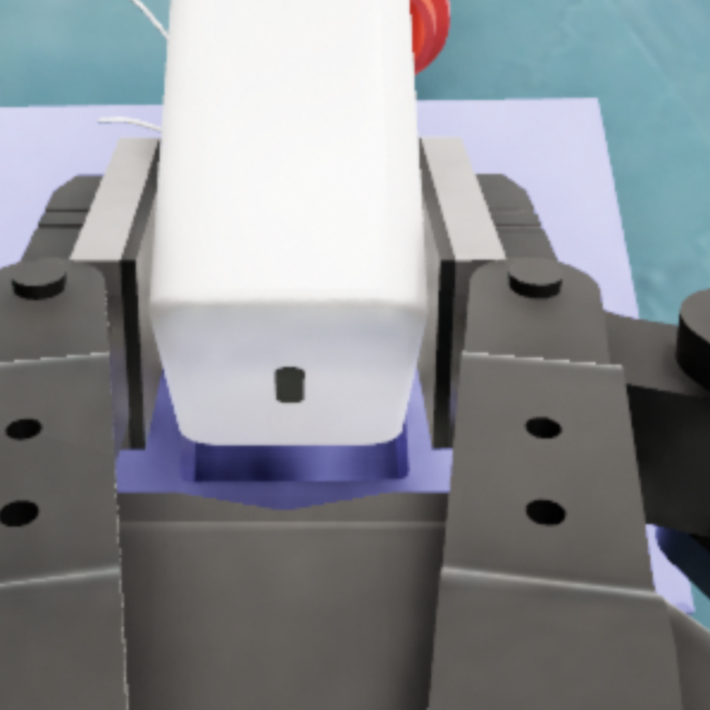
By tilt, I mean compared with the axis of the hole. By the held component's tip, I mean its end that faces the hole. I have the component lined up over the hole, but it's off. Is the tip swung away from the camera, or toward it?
Away from the camera.

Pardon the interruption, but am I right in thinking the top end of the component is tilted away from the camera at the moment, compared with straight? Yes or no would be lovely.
No

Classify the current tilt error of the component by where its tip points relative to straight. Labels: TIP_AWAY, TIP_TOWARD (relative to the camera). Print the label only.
TIP_AWAY

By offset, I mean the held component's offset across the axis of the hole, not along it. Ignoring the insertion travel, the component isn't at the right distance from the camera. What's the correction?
Bring it closer to the camera.
